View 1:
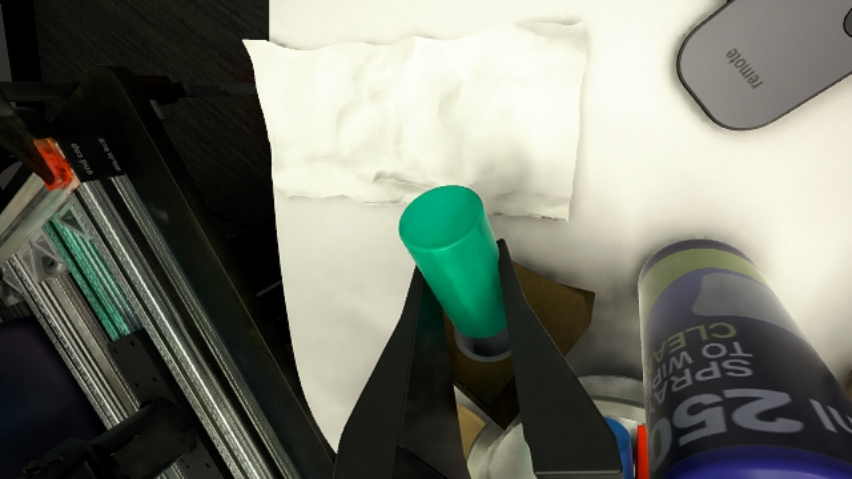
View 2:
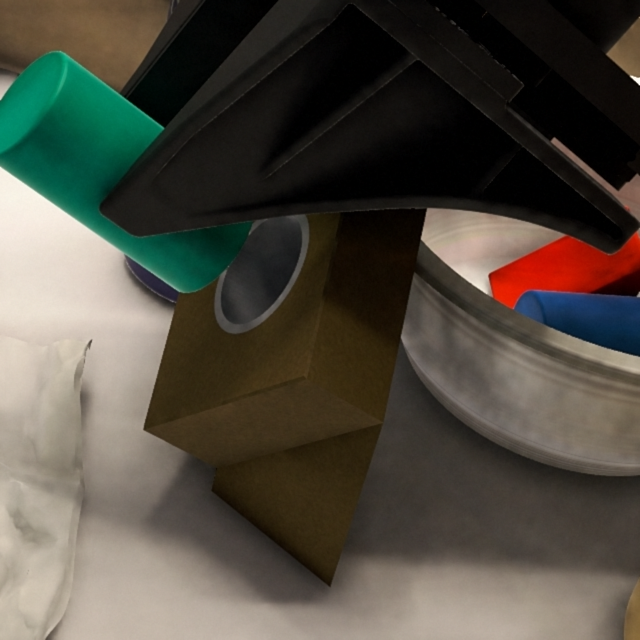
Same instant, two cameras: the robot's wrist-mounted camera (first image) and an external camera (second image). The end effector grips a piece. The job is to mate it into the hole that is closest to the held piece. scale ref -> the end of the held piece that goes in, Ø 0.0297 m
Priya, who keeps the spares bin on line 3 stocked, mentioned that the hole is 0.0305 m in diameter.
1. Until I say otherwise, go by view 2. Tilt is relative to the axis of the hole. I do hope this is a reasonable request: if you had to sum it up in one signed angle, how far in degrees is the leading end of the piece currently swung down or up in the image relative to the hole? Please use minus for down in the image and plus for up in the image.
-4.5°
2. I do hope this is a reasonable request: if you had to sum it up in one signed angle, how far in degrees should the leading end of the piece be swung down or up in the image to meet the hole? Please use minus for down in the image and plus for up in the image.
+4.5°
